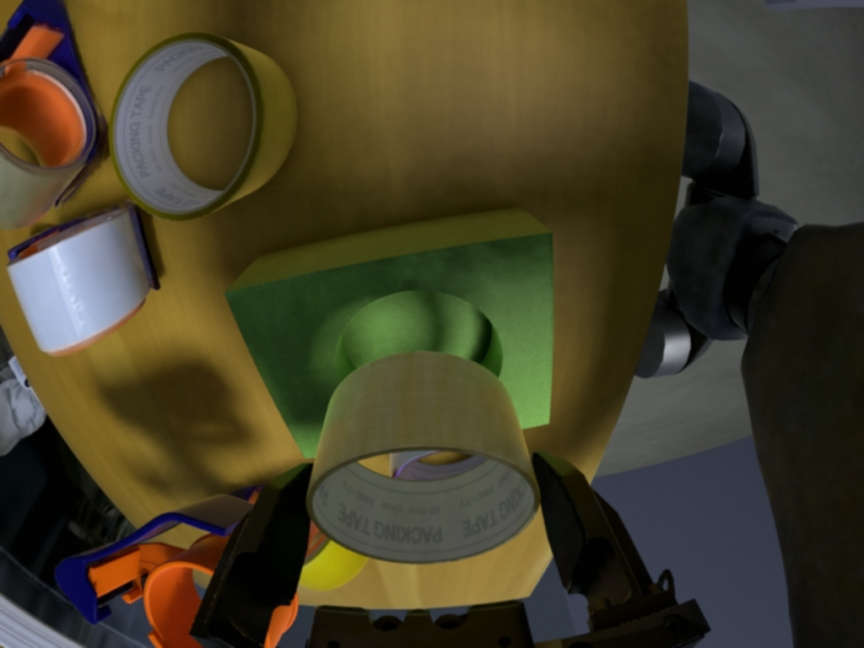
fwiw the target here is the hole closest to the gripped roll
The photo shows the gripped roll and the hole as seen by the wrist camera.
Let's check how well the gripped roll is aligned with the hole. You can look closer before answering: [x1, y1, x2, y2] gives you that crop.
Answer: [240, 170, 670, 600]
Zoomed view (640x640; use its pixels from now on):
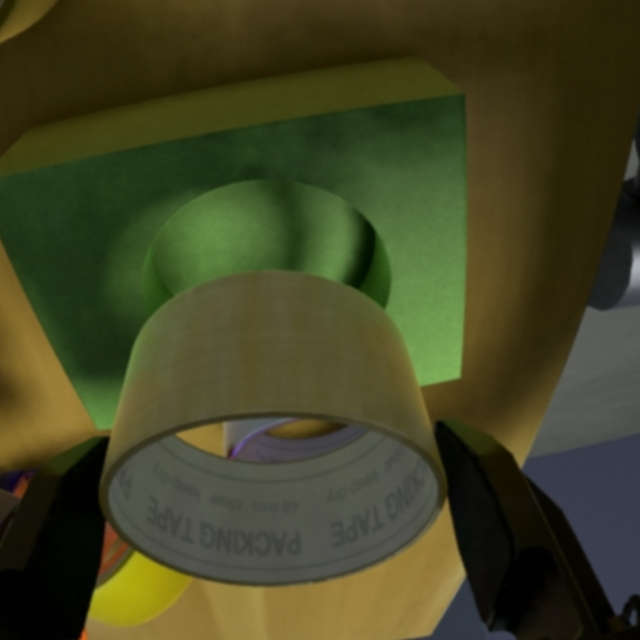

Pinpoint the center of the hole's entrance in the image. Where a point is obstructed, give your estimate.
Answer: (267, 294)

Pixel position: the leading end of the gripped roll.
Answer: (270, 385)

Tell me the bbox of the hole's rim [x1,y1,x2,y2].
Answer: [142, 179, 390, 382]

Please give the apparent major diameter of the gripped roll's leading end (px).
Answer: 279

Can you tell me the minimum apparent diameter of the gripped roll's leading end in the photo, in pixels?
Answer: 196

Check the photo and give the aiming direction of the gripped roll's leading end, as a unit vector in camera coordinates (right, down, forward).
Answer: [-0.04, -0.50, 0.87]

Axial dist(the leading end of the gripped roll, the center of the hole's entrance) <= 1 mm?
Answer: no

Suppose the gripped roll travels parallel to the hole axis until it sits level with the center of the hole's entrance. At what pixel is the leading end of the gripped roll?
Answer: (266, 311)

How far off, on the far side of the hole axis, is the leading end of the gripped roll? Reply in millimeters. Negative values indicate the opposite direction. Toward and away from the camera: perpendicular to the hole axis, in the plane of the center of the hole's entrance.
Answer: 7
